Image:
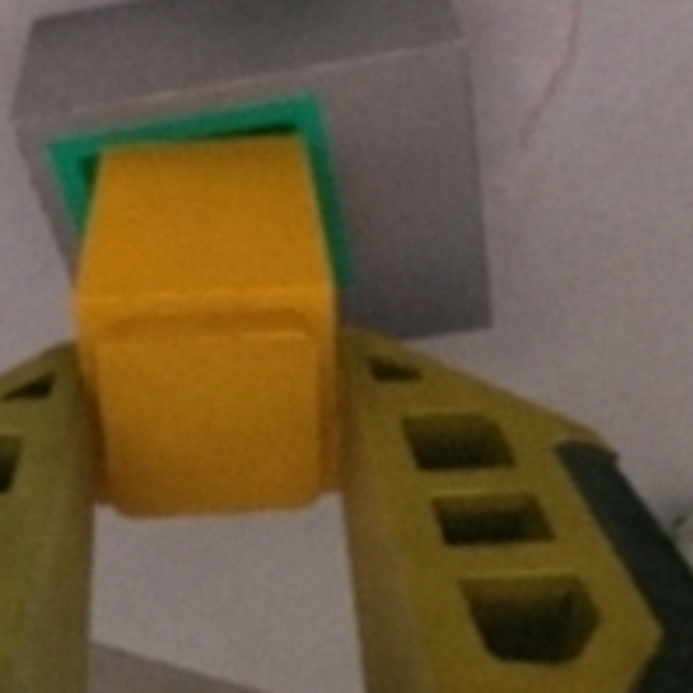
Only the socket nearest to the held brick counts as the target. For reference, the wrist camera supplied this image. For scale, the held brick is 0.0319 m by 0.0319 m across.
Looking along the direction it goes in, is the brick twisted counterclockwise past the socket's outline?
No.
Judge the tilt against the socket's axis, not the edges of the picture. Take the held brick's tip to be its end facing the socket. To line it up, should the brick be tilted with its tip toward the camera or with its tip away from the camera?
Tilt it 12.3° with its tip toward the camera.
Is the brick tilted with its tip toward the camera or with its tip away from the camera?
It's tilted 12.3° with its tip away from the camera.
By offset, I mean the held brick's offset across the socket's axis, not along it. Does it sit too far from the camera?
No.
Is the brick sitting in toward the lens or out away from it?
in
